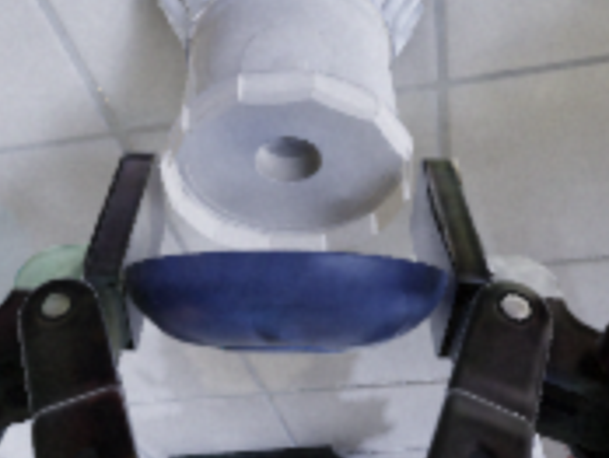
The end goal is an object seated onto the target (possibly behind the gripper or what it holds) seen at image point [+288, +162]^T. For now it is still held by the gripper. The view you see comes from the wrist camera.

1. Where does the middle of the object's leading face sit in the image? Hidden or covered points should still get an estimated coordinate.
(285, 273)

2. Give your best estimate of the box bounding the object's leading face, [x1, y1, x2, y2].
[123, 246, 447, 290]

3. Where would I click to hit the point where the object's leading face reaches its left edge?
(126, 271)

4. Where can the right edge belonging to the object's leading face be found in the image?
(443, 274)

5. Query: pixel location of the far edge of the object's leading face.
(284, 290)

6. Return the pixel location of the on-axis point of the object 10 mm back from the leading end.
(284, 327)

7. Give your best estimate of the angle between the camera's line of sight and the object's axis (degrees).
83°

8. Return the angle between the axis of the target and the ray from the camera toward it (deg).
47°

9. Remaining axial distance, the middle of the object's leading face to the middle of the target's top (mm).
28.0 mm

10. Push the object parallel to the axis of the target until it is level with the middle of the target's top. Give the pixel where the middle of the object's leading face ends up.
(287, 163)

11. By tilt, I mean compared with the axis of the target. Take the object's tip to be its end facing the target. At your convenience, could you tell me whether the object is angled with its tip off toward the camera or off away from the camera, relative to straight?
Toward
